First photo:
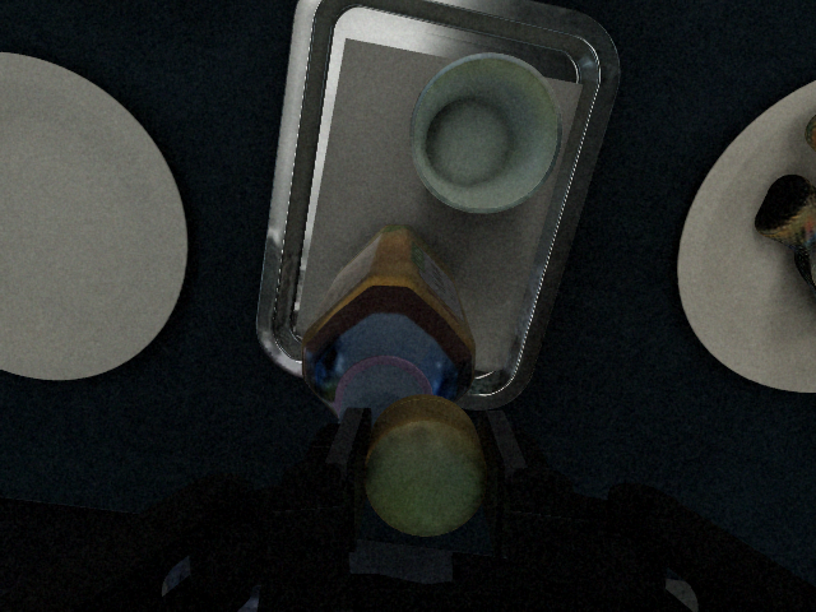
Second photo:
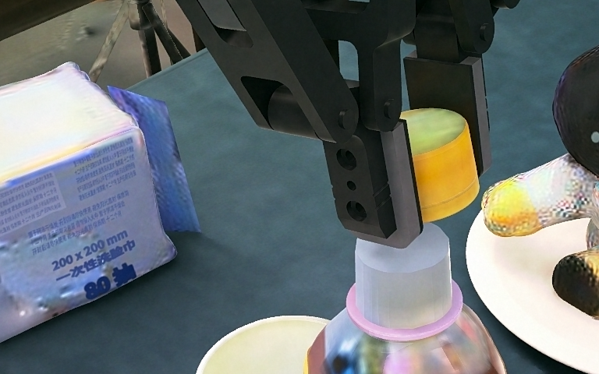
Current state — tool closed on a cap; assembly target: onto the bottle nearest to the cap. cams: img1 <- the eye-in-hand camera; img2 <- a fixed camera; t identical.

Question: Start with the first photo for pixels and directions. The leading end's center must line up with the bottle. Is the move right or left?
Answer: left

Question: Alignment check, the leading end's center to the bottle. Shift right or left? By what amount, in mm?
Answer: 12.9 mm left

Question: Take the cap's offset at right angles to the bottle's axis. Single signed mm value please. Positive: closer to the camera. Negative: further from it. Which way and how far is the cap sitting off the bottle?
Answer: 1.0

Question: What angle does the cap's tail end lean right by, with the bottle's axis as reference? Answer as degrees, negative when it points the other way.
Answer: -1

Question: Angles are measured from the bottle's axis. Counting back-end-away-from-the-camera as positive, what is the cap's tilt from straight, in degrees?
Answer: -10 degrees

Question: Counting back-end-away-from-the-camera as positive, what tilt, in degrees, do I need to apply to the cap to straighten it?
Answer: 10 degrees
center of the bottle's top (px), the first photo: [381, 432]
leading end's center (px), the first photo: [423, 447]
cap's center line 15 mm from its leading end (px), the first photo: [424, 469]
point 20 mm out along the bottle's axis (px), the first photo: [376, 470]
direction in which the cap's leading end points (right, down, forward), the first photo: [0.02, -0.11, 0.99]
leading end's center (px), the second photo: [424, 196]
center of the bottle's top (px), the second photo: [402, 244]
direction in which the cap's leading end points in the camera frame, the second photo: [0.23, 0.87, 0.43]
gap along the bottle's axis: 8.9 mm
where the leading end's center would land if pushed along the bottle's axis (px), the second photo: [425, 222]
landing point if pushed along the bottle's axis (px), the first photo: [423, 431]

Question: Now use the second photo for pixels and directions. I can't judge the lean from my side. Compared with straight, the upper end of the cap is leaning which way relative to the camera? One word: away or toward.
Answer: away
